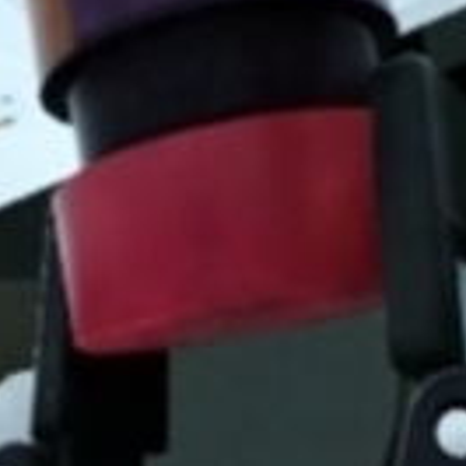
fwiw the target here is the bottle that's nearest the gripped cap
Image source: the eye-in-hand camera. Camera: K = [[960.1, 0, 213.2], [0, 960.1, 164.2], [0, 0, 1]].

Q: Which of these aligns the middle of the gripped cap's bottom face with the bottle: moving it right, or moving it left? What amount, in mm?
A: Right, 0.4 mm
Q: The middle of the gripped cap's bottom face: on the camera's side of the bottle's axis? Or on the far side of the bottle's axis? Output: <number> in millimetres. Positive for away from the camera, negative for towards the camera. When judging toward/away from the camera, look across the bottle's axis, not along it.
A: 0.3
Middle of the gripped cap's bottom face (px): (237, 171)
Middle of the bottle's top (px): (236, 153)
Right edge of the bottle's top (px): (392, 121)
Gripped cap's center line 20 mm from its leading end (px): (265, 318)
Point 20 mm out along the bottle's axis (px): (267, 299)
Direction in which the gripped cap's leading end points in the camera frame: [-0.18, -0.95, 0.24]
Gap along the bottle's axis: 2.4 mm
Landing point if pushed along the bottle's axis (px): (234, 154)
